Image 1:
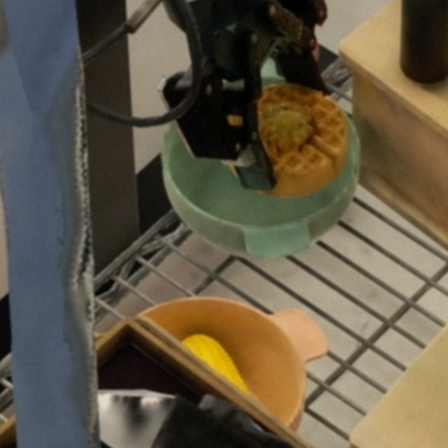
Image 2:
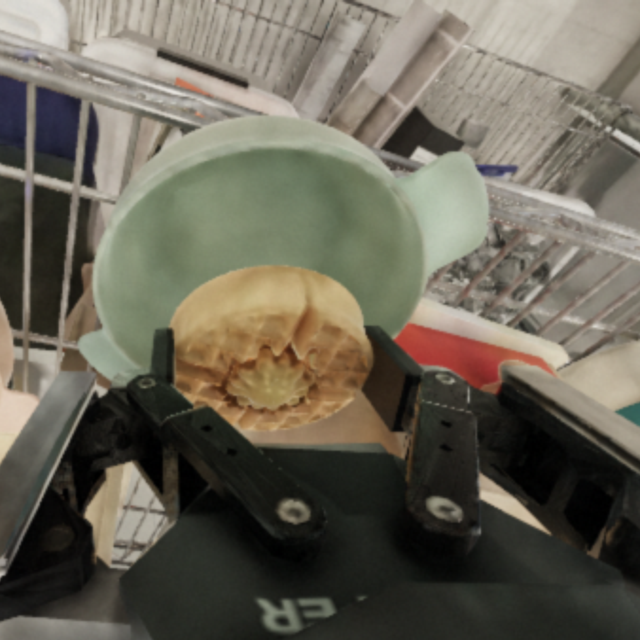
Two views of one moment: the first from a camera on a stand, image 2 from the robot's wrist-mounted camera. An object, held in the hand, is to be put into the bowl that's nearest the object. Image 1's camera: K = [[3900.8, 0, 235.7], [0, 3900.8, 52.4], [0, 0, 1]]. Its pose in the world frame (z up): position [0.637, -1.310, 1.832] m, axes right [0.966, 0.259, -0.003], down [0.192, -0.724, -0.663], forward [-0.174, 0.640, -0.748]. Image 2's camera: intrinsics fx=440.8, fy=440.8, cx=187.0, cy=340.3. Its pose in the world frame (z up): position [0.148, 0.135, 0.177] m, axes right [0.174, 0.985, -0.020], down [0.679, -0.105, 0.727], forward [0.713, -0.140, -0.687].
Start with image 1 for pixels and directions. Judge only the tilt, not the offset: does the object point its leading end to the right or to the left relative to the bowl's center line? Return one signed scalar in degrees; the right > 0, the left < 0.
-1
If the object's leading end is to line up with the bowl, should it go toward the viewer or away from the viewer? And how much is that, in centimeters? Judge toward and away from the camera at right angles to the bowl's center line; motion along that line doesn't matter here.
Away, 0.2 cm
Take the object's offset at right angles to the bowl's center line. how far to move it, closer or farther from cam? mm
farther, 2 mm
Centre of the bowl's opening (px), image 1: (260, 151)
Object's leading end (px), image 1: (286, 151)
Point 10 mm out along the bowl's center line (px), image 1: (260, 140)
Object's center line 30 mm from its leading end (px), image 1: (287, 119)
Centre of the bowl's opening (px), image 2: (254, 303)
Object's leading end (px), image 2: (262, 335)
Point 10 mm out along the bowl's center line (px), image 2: (256, 322)
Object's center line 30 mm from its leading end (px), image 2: (271, 399)
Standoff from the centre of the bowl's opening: 0.2 cm
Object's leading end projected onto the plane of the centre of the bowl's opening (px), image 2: (262, 332)
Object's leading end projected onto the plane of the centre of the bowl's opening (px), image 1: (286, 153)
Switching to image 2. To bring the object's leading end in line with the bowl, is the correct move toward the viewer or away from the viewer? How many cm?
Toward, 1.6 cm
